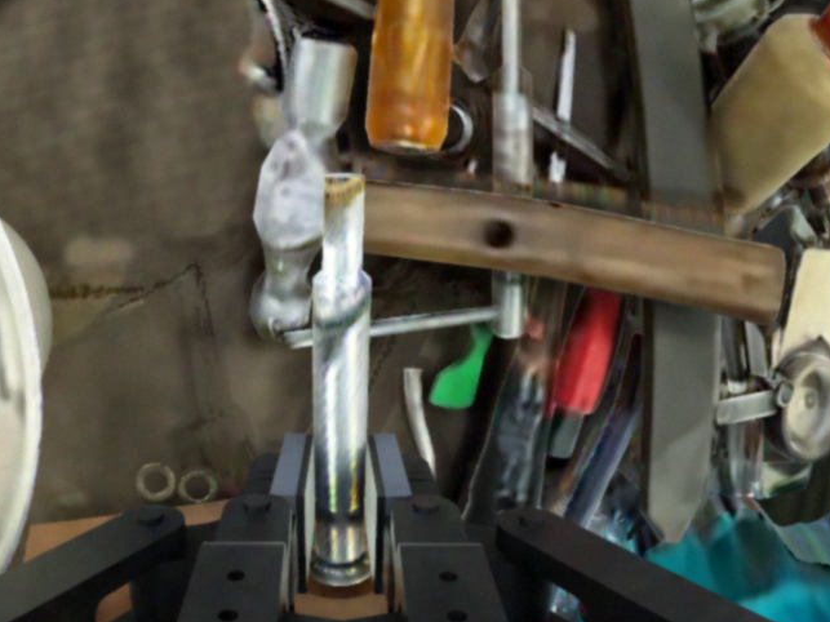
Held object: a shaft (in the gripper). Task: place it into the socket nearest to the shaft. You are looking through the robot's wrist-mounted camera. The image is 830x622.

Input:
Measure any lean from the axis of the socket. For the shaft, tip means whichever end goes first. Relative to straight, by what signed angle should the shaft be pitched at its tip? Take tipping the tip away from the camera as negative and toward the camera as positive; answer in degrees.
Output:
+13.1°
